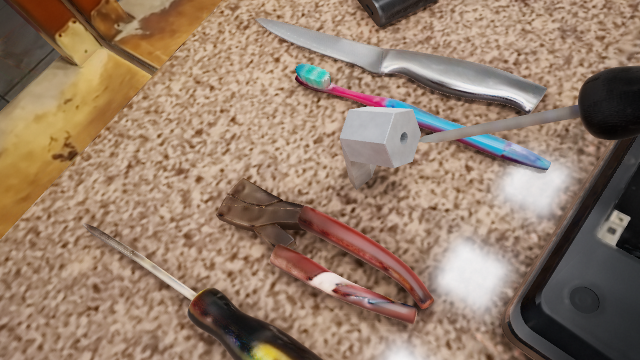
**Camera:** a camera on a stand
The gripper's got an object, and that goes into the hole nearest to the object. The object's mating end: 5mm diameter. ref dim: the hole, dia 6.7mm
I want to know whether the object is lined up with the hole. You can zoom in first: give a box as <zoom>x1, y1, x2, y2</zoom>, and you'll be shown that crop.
<zoom>370, 90, 480, 200</zoom>
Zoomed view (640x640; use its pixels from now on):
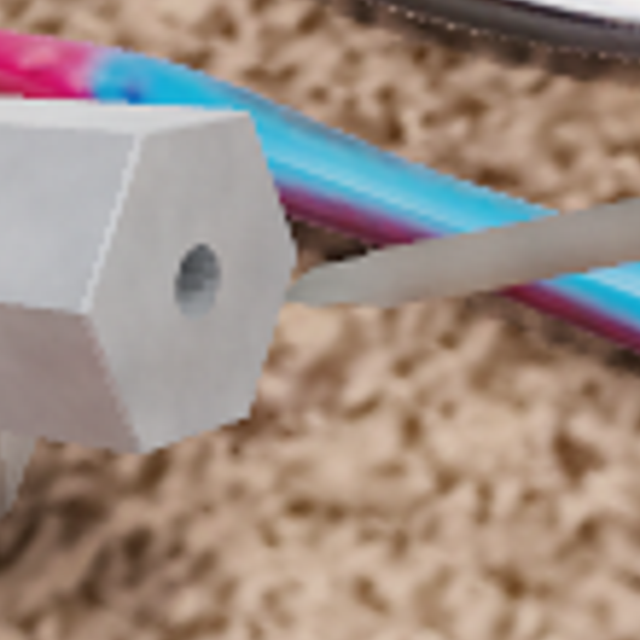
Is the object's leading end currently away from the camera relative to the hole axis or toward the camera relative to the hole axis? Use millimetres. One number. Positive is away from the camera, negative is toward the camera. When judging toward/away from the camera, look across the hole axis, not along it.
7.3
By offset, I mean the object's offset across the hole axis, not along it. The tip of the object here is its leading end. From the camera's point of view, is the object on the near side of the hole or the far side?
The far side.
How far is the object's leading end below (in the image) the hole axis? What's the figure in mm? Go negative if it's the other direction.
0.4
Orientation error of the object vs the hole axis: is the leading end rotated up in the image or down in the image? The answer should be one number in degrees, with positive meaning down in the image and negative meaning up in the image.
14
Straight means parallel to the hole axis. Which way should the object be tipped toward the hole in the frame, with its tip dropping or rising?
rising
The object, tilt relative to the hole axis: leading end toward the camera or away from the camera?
Away
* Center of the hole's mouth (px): (198, 282)
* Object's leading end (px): (287, 296)
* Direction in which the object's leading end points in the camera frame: [-0.62, 0.08, 0.78]
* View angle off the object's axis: 52 degrees
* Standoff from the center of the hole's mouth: 4.5 mm
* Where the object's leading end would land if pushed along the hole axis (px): (243, 291)
